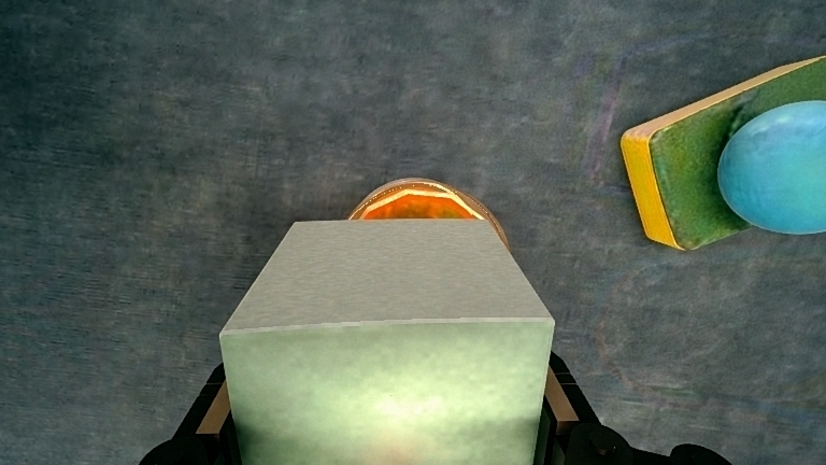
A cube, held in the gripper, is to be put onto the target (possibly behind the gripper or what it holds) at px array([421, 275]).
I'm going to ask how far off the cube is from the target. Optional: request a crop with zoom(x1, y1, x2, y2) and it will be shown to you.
zoom(210, 45, 630, 465)
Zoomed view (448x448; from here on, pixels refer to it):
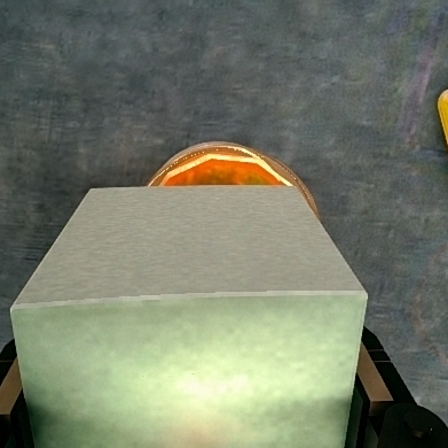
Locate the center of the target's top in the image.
x=225, y=245
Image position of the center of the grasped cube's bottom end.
x=195, y=275
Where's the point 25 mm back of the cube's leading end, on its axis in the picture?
x=195, y=316
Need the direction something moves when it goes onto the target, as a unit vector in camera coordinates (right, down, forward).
[-0.05, -0.17, 0.98]
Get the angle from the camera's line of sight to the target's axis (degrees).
16
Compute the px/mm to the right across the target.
2.3
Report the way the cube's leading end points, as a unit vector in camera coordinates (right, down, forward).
[-0.04, -0.37, 0.93]
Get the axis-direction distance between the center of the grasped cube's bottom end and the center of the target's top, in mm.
25.6
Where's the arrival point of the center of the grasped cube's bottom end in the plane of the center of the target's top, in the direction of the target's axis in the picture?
x=195, y=255
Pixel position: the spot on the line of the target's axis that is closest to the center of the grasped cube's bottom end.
x=230, y=264
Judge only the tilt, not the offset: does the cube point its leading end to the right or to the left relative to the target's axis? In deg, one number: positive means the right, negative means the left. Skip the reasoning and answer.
1
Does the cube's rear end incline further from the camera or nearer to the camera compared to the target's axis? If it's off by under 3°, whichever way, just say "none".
further
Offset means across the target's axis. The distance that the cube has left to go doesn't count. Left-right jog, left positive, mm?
-13.2 mm
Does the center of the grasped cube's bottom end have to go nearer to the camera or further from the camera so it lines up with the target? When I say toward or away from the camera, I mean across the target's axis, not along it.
nearer
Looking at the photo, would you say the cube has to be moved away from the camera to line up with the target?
No
